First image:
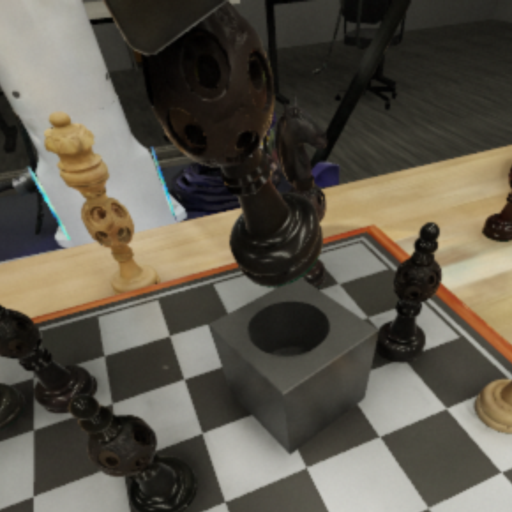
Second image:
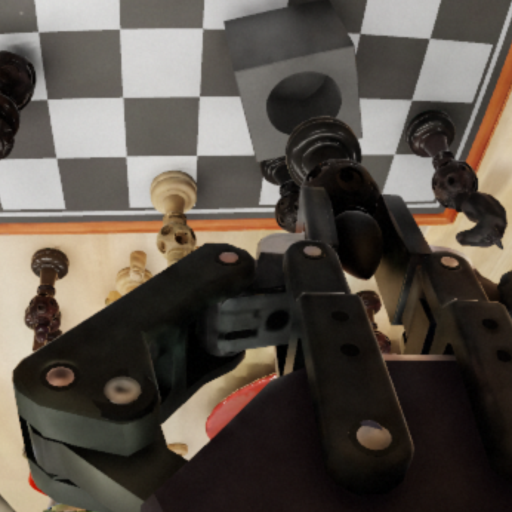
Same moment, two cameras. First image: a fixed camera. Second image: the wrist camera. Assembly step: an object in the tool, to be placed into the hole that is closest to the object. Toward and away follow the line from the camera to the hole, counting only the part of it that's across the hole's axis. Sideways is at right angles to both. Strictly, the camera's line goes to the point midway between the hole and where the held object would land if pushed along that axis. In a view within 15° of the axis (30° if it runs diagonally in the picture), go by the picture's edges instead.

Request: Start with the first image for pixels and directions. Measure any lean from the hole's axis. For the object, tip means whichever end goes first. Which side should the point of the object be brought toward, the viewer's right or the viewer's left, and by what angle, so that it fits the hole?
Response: The viewer's left, 15°

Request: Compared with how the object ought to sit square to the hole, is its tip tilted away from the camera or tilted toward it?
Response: Away from the camera

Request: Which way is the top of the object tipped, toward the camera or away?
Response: toward

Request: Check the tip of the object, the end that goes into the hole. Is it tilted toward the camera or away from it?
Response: Away from it
